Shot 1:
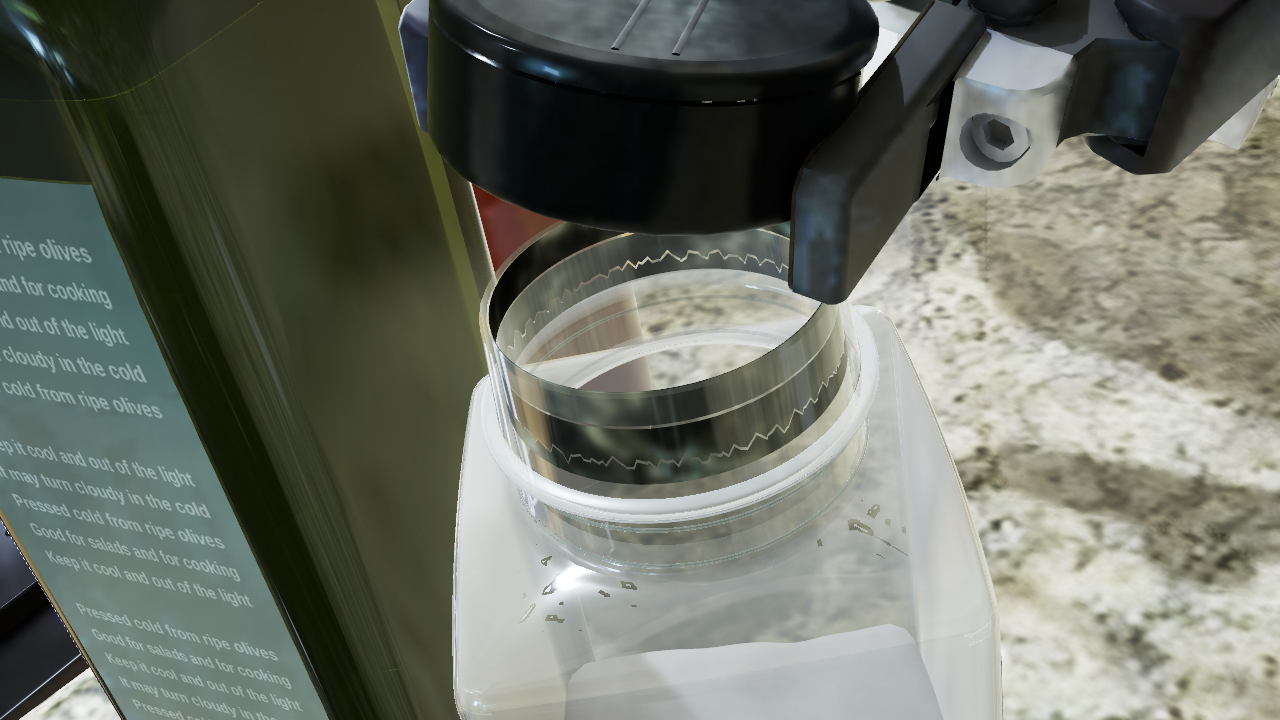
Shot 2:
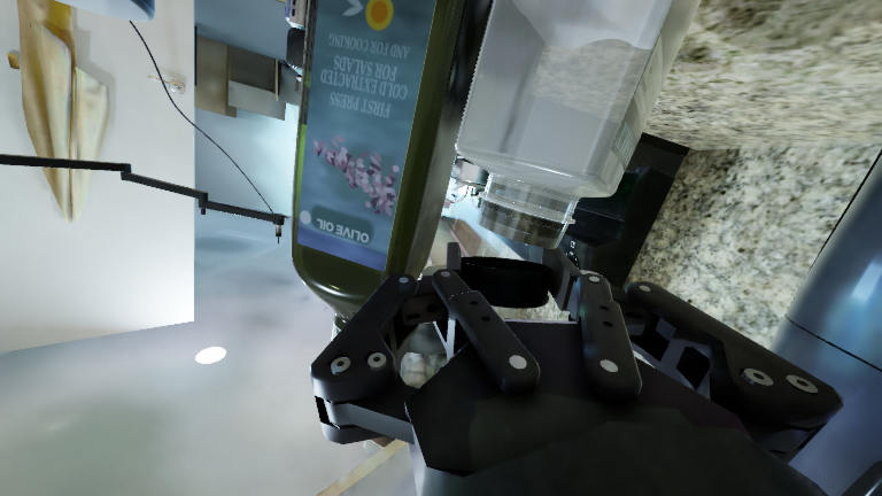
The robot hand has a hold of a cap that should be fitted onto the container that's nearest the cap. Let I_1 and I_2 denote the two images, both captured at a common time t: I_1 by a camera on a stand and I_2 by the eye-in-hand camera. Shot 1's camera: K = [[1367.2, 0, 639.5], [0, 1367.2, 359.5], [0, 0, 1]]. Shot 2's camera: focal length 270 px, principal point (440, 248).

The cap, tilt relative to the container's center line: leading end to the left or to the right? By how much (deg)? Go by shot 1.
15 degrees left
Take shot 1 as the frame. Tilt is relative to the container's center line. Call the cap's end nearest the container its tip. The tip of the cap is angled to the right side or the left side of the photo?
It is angled to the left side.
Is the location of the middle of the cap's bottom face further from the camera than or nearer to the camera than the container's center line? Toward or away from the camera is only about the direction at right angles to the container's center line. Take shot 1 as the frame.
further
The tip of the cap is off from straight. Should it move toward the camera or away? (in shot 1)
away
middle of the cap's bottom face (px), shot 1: (641, 135)
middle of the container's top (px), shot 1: (657, 279)
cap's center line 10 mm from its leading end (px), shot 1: (649, 61)
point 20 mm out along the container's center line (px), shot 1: (633, 146)
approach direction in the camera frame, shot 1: [0.16, 0.79, 0.59]
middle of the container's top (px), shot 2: (515, 233)
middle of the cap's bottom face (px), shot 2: (502, 262)
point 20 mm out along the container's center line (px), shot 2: (505, 264)
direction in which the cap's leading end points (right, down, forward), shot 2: [0.07, -0.99, -0.09]
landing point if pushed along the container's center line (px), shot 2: (512, 234)
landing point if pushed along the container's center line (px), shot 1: (661, 247)
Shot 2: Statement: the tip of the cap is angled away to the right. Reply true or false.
false
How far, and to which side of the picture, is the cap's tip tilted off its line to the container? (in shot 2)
13° to the left
